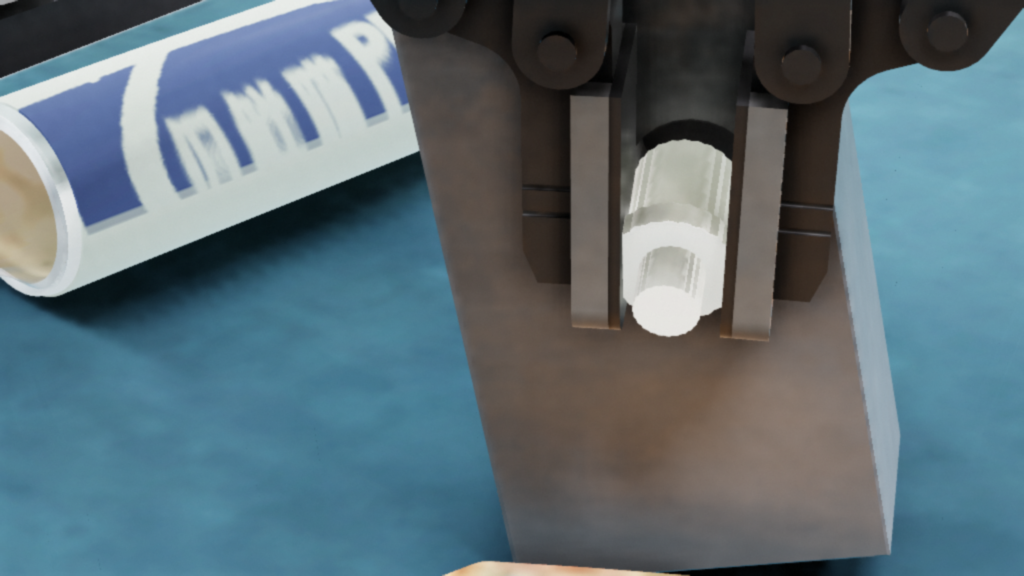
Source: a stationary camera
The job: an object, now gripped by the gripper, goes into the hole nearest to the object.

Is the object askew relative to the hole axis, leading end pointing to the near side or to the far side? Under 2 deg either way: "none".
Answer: near side
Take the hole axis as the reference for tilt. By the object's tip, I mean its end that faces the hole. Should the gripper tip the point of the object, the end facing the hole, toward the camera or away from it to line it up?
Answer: Away from it
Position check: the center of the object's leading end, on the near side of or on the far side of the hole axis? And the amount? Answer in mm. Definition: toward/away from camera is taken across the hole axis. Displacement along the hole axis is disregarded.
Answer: near side, 1.9 mm
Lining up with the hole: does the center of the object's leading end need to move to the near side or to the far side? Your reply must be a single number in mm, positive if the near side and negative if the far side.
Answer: -1.9
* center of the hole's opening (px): (692, 179)
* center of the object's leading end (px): (687, 177)
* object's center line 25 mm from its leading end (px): (668, 296)
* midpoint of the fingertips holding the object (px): (676, 257)
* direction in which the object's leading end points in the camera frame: [0.15, -0.66, 0.73]
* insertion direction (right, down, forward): [0.16, -0.47, 0.87]
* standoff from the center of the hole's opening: 3.7 mm
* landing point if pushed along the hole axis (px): (690, 166)
